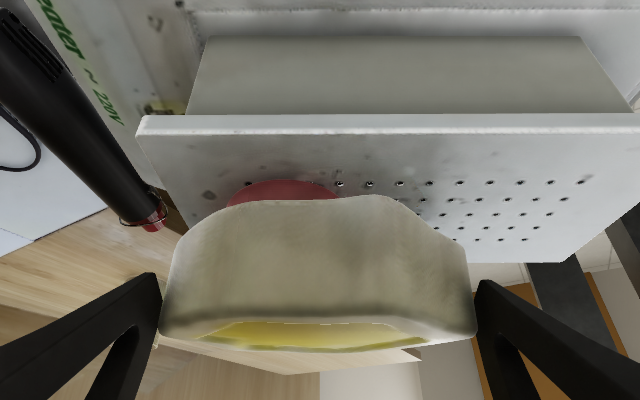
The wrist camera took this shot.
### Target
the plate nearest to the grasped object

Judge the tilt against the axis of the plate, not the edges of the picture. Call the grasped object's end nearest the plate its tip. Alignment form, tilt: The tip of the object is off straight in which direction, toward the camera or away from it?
The tip is off straight by 6.4° toward the camera.
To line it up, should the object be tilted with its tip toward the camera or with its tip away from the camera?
Tilt it 6.4° with its tip away from the camera.
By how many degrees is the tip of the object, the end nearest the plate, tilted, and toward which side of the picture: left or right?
1.7° to the right
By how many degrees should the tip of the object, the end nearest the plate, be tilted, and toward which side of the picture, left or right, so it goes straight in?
1.7° to the left
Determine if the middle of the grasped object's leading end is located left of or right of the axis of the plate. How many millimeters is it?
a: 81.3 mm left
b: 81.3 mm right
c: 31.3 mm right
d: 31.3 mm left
d
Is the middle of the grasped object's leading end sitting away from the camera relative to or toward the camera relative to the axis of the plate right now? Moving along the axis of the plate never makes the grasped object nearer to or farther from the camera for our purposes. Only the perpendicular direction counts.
Toward
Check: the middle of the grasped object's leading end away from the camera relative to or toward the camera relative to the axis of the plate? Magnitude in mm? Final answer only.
Toward, 5.1 mm
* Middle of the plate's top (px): (403, 215)
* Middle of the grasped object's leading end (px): (318, 251)
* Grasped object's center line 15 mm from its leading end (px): (318, 294)
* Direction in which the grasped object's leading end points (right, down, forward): [0.01, -0.88, 0.47]
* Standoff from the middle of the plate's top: 15.1 mm
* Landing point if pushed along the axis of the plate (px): (318, 214)
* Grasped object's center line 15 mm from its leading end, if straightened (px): (318, 292)
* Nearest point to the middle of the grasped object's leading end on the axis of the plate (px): (409, 251)
